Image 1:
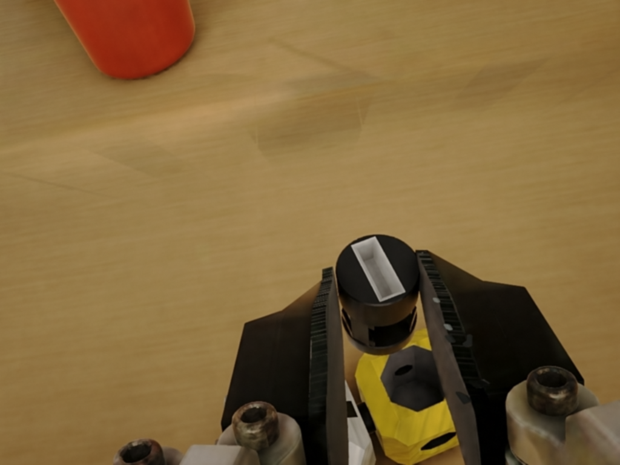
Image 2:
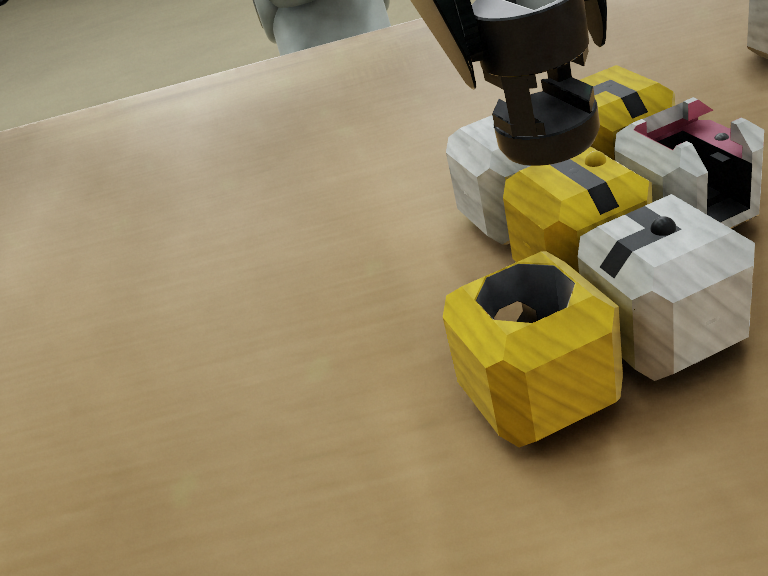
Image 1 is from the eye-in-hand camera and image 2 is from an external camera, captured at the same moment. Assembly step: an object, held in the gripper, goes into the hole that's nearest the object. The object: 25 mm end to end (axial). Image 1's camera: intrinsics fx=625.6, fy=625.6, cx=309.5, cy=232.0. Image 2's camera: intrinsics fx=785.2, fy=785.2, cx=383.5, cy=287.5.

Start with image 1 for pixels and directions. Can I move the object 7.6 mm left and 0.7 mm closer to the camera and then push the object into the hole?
No. That move goes the wrong way. Swing the object's back end 3° left, pivoting on its bottom. Move the object 7.6 mm right and 0.7 mm closer to the camera. Then guide it straight in.
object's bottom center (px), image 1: (379, 325)
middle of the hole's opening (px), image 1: (415, 376)
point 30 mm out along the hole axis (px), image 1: (412, 326)
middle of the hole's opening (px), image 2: (524, 291)
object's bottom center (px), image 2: (549, 143)
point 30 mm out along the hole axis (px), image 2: (504, 154)
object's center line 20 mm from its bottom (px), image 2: (529, 29)
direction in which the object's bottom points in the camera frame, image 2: [0.27, 0.78, 0.57]
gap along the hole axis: 30.4 mm
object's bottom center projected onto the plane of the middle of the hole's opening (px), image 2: (565, 285)
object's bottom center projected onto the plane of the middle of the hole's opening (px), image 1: (386, 376)
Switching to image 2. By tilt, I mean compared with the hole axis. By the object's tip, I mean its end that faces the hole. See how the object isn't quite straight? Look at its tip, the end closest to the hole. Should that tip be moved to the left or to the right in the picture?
Left
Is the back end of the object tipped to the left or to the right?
left
